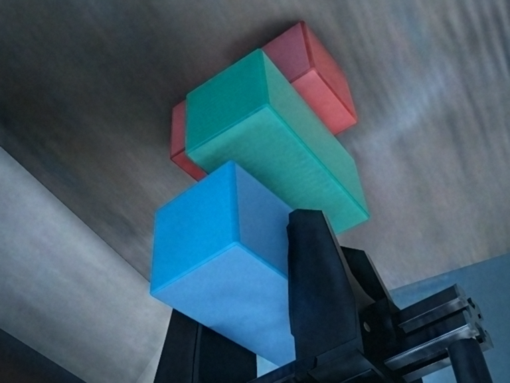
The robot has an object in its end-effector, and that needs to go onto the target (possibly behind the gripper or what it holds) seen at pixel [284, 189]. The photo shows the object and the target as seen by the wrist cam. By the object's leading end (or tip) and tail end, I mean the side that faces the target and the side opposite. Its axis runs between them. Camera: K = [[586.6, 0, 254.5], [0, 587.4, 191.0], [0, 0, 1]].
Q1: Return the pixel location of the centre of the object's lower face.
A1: (264, 238)
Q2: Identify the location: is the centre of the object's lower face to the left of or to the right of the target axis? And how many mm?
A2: 8 mm left
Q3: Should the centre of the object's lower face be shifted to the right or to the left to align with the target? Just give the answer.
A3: right
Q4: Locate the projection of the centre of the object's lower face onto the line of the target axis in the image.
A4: (289, 230)
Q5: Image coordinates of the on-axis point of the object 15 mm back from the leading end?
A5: (268, 280)
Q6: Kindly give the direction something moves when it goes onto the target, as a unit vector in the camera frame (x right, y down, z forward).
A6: [-0.06, -0.71, 0.70]
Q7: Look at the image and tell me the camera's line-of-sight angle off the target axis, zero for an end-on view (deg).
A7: 46
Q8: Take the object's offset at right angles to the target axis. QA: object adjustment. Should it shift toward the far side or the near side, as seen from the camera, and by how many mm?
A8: Near side, 2 mm
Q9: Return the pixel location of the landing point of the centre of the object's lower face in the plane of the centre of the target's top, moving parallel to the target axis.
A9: (260, 197)
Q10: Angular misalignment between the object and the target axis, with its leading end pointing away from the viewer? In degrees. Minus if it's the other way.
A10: 1
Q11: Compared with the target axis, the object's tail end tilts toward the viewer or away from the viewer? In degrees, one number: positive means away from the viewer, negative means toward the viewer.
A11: -1
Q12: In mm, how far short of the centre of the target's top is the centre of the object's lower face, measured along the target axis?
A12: 16 mm
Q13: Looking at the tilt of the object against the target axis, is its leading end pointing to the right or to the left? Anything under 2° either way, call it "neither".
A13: neither
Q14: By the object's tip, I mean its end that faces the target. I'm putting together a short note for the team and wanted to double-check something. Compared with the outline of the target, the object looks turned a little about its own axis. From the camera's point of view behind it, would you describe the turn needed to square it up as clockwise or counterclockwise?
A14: Clockwise
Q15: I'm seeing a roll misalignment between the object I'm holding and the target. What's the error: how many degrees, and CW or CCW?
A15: 5° CCW
